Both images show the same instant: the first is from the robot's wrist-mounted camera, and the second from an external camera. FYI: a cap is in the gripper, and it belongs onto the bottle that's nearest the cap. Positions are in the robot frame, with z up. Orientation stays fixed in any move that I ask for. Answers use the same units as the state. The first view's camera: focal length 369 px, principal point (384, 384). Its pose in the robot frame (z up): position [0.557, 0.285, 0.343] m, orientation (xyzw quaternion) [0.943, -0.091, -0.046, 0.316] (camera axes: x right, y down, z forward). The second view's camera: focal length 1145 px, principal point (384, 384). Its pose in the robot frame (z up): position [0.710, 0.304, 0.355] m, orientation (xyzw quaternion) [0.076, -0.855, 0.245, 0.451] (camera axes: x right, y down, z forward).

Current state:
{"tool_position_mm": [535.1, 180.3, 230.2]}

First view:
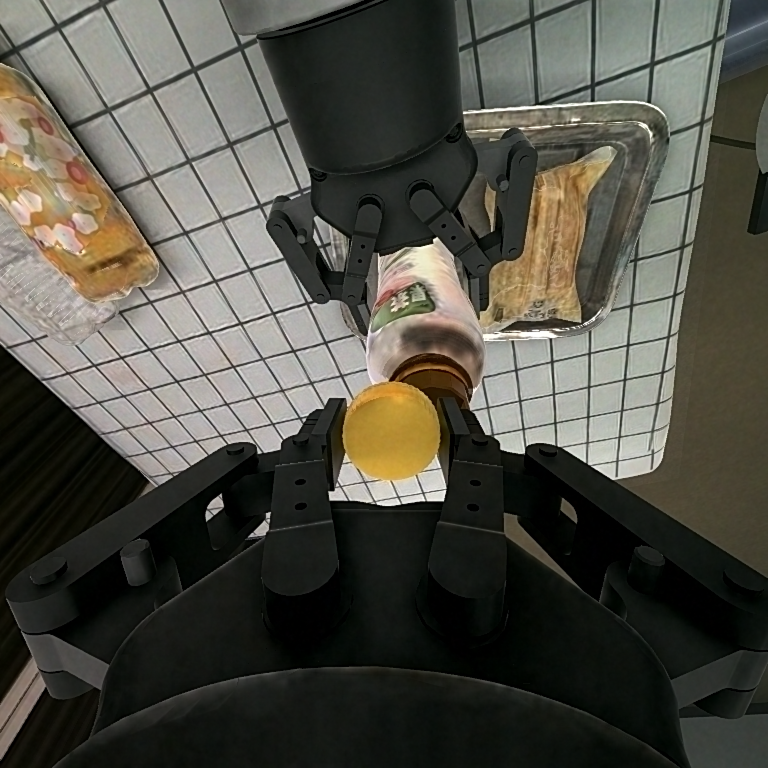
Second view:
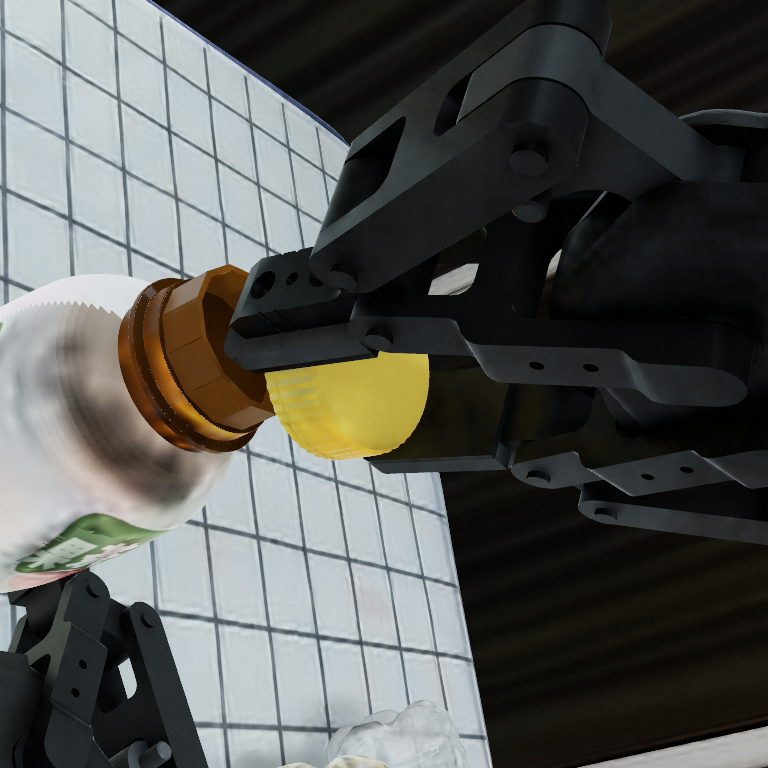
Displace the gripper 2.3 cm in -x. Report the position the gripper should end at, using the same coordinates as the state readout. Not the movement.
[512.1, 180.3, 230.2]
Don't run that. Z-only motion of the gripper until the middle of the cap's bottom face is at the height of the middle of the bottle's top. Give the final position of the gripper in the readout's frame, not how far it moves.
[535.1, 180.3, 223.5]
